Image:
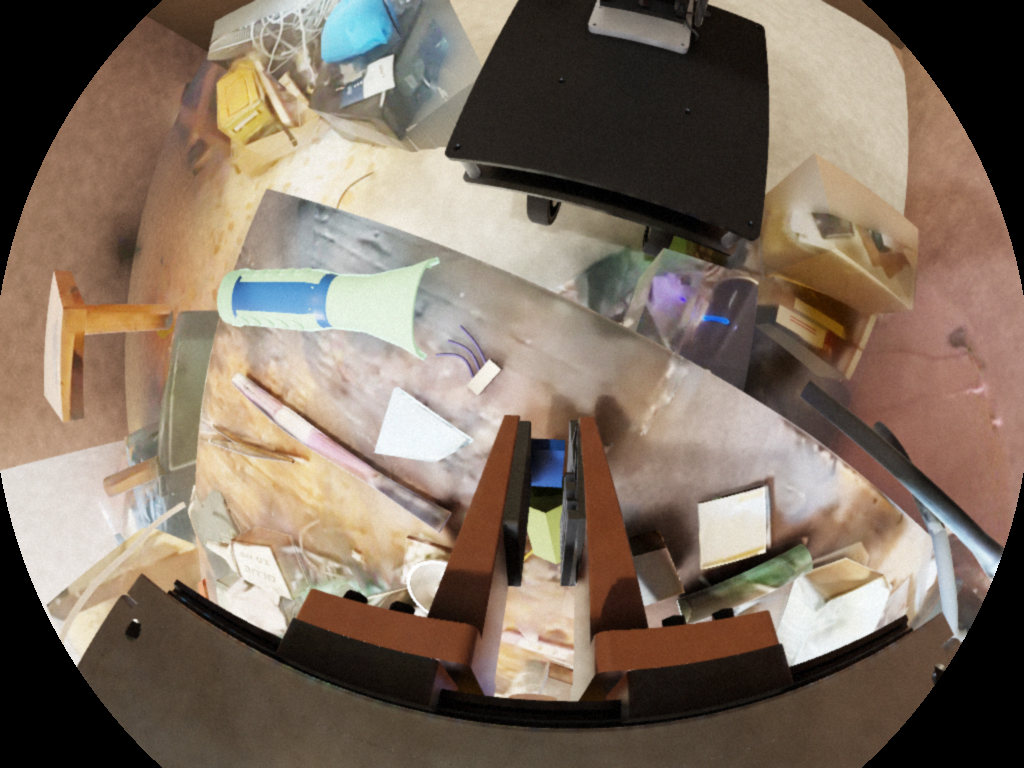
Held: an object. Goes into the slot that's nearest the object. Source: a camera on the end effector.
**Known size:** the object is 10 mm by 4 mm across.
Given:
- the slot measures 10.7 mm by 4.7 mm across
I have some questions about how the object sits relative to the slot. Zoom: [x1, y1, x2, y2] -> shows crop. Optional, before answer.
[480, 400, 620, 540]
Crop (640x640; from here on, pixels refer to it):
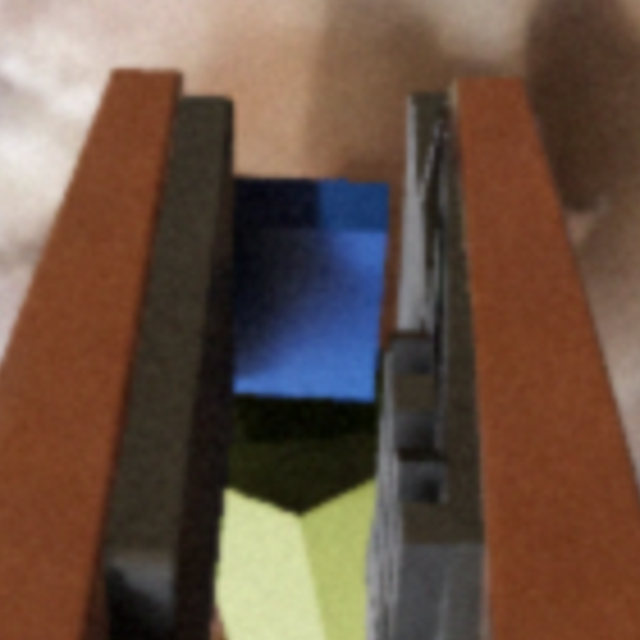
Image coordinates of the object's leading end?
[301, 372]
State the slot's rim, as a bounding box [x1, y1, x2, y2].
[230, 388, 379, 444]
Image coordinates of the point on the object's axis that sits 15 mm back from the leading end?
[304, 234]
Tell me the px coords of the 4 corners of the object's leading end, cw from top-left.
[231, 344], [375, 352], [372, 400], [225, 391]
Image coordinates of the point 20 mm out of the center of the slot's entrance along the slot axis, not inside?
[261, 199]
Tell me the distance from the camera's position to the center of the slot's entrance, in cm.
11.9 cm
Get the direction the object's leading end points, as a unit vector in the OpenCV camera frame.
[0.06, 0.77, 0.64]
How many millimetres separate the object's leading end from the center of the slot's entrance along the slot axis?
6 mm
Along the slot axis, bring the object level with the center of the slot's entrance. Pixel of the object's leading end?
[313, 434]
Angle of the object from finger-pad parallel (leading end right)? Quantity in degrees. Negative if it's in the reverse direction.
0.0
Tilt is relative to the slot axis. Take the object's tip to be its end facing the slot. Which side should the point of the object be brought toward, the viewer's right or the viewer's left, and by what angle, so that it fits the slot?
The viewer's right, 7.1°
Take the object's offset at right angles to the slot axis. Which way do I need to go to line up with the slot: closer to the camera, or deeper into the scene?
Deeper into the scene.
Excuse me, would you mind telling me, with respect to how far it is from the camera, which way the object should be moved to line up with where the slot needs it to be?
Farther from the camera
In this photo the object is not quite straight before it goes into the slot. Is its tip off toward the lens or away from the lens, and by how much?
Away from the lens, 13.5°
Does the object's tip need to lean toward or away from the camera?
It needs to lean toward the camera.
